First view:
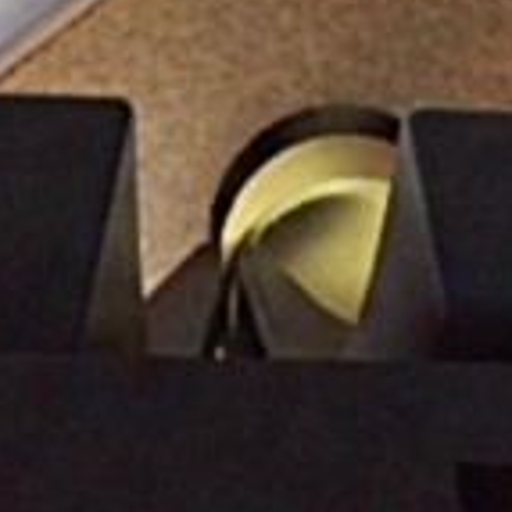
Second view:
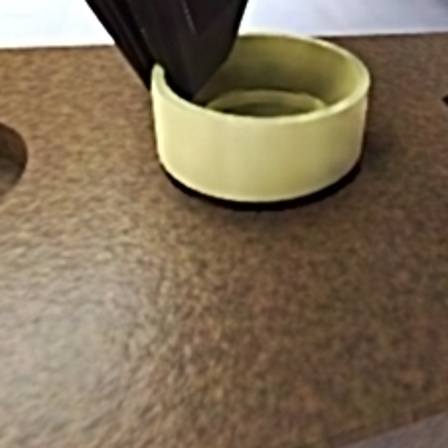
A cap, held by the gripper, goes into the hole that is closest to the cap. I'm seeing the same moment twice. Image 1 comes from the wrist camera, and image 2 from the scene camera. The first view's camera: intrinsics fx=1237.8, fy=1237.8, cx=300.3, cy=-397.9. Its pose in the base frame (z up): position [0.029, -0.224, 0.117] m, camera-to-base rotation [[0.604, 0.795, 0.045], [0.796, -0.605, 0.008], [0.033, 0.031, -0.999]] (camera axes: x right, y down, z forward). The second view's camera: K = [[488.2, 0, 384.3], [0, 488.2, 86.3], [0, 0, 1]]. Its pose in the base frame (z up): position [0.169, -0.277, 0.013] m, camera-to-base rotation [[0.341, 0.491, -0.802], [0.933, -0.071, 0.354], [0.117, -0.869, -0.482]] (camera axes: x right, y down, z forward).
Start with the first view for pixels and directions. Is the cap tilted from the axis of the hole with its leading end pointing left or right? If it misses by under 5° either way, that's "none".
none

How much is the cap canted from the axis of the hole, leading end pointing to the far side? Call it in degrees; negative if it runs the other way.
+2

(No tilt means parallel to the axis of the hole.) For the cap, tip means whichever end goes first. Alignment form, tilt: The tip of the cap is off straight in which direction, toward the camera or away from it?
The tip is off straight by 2° away from the camera.

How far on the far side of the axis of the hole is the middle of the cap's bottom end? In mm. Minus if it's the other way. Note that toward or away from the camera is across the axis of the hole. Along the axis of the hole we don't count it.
+2

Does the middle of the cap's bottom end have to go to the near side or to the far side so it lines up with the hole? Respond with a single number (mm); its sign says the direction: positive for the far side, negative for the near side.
-2
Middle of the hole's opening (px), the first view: [339, 232]
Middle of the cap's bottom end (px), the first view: [343, 255]
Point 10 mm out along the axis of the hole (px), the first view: [344, 278]
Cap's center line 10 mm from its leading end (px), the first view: [349, 299]
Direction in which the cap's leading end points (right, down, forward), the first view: [-0.03, 0.01, 1.00]
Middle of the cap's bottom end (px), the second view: [265, 142]
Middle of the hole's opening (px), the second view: [268, 141]
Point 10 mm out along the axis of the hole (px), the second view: [269, 89]
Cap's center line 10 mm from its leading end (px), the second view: [265, 87]
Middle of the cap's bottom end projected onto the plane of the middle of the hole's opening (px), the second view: [265, 149]
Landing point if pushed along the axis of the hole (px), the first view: [343, 249]
